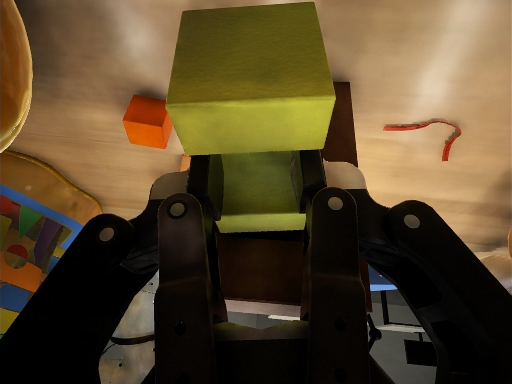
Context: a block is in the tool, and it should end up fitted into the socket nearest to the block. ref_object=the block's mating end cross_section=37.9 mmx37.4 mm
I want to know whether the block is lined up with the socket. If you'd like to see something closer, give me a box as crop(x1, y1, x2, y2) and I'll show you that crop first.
crop(140, 30, 420, 310)
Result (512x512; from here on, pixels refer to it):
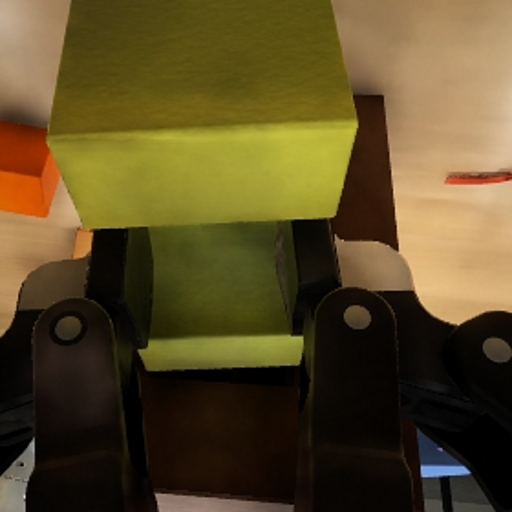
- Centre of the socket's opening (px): (221, 311)
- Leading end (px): (220, 301)
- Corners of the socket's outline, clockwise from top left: (159, 246), (296, 252), (294, 387), (138, 376)
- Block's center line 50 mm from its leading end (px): (208, 164)
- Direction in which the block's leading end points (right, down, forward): [0.06, 0.49, 0.87]
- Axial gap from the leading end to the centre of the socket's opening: 1.8 mm
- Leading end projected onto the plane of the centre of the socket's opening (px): (220, 304)

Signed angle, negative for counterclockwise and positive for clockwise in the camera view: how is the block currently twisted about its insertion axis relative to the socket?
-6°

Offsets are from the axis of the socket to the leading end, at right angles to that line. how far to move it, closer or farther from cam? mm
closer, 2.1 mm

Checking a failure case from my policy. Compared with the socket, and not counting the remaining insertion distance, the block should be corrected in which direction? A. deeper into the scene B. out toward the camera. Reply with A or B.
B

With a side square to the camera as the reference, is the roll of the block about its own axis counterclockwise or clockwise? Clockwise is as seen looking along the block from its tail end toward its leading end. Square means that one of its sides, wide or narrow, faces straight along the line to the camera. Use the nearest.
Clockwise

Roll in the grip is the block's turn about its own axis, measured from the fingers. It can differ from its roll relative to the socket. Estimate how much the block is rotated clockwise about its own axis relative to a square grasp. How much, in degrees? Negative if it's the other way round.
0

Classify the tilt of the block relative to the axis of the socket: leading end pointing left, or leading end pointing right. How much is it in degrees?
0 deg

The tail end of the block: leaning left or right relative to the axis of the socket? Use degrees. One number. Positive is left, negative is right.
0
